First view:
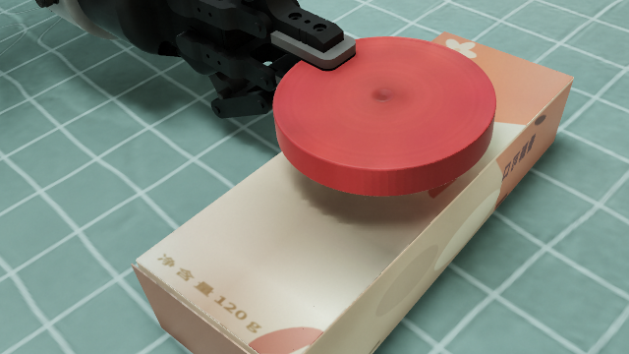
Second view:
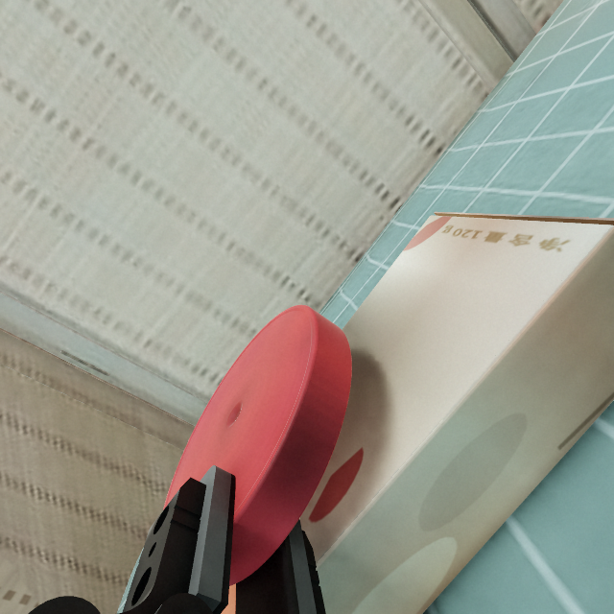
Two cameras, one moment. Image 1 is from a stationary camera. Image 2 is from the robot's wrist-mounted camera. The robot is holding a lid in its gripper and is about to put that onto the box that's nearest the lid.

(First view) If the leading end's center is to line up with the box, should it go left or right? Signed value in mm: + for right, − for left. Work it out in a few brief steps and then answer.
Leading end at (382, 121), box at (381, 160)
Gap along the axis ≈ 18.9 mm
Pushed straight on, it lands at (384, 153)
Its miss has a component of 3.3 px right
Scale that way ≈ 2.15 px/mm
Offset = 3.3 / 2.15 = 1.5 mm
=> -1.5
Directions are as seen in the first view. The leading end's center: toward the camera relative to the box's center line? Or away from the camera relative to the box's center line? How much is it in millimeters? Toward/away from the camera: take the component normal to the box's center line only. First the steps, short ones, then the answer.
The first view: leading end at (382, 121), box at (381, 160)
The second view: leading end at (267, 431), box at (311, 439)
Let g be the gap along the axis, d the offset away from the first view's camera, and s the offset to the right in the first view
s ≈ 1.5 mm
In the first view it looks 17.6 mm out along the axis: 0.75 g + 0.66 d = 17.6
In the second view it looks 5.4 mm across the axis (down is positive): 0.97 d + 0.24 s = 5.4
Solving: g = 18.9 mm, d = 5.2 mm
=> Away, 5.2 mm
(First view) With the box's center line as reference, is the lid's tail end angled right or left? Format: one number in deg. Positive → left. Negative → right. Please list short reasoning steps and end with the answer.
Leading end at (382, 121)
10 mm back along its center line: (382, 103)
If it were straight, that would be at (382, 103)
The difference has a component of 0.6 px right
At about 2.28 px/mm, that's 0.6 / 2.28 = 0.3 mm
Its tail end leans asin(0.3 / 10) = 2° that way, so its leading end points left
=> -2
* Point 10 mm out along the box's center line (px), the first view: (380, 144)
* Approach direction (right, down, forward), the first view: [0.10, 0.73, 0.67]
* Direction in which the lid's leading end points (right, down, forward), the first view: [0.07, 0.73, 0.68]
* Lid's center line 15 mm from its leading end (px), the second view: (233, 413)
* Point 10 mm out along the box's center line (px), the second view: (292, 428)
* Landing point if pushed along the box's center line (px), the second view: (305, 451)
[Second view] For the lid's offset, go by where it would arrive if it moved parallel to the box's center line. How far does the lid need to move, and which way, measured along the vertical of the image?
5.4 mm toward the top
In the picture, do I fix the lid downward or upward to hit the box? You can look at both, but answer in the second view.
Fix it upward in the picture.
